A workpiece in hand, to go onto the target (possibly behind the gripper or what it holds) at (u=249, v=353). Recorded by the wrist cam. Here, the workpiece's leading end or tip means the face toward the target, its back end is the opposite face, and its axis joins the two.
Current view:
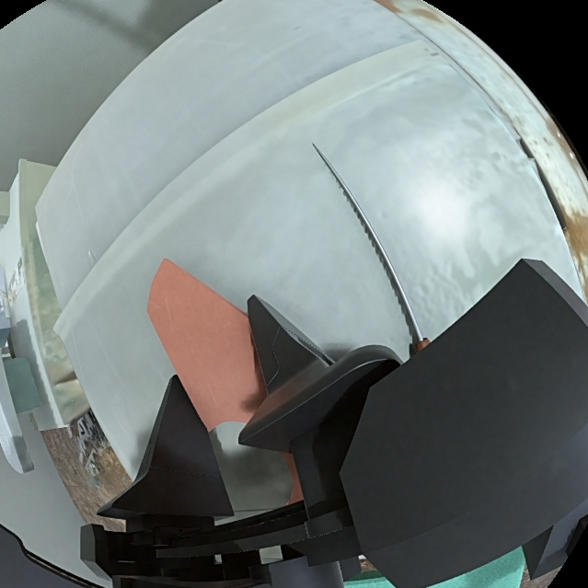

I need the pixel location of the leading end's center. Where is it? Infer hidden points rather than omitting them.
[268, 434]
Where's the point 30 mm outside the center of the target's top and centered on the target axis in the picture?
[219, 372]
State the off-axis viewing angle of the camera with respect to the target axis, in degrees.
29°
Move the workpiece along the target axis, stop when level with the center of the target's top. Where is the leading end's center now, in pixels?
[282, 413]
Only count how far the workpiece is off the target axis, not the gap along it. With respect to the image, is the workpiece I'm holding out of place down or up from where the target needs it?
down
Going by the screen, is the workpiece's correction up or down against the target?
The correction is up on the screen.
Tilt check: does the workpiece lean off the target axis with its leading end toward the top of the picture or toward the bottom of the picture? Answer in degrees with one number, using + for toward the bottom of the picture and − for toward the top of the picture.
-1
